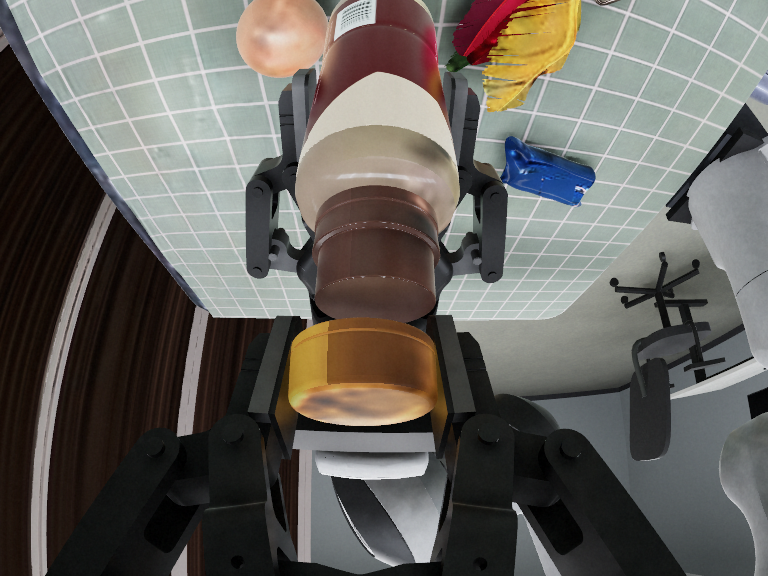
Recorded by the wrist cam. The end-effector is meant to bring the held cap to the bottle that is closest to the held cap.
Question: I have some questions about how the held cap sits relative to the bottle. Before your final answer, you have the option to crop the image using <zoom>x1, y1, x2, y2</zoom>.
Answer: <zoom>220, 210, 500, 490</zoom>
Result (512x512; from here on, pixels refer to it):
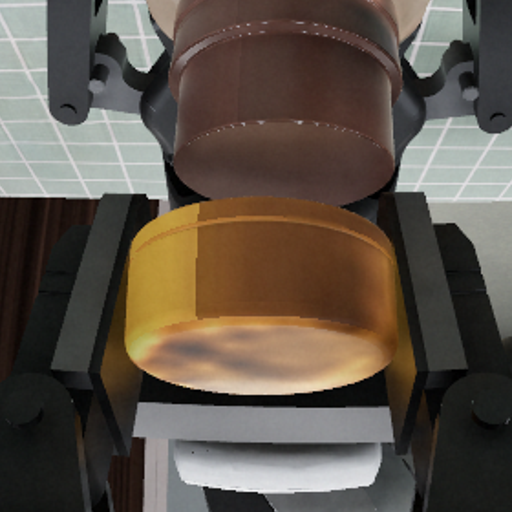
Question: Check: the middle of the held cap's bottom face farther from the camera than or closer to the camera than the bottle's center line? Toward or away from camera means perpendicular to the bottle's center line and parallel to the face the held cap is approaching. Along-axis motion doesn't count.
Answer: farther
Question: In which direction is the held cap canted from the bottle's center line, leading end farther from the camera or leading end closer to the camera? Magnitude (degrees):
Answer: farther, 8 degrees
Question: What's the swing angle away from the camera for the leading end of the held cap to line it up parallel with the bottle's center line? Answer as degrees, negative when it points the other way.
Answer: -8
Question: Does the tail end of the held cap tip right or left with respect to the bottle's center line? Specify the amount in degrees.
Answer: right, 1 degree
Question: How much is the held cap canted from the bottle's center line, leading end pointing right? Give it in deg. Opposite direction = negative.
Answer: -1
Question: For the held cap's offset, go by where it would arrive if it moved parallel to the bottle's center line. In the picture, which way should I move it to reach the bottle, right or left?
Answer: right
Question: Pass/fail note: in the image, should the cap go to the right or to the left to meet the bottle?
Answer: To the right
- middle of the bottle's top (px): (283, 174)
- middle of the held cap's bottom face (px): (261, 260)
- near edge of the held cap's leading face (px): (260, 195)
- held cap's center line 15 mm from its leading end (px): (261, 354)
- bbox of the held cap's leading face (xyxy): [131, 195, 392, 307]
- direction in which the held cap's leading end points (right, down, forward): [-0.02, -0.83, 0.56]
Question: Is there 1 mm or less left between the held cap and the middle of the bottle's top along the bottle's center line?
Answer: no
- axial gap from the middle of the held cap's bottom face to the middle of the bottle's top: 13.2 mm
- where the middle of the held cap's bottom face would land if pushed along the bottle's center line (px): (262, 181)
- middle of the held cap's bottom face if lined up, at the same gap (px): (283, 255)
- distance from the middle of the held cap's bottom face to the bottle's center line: 4.3 mm
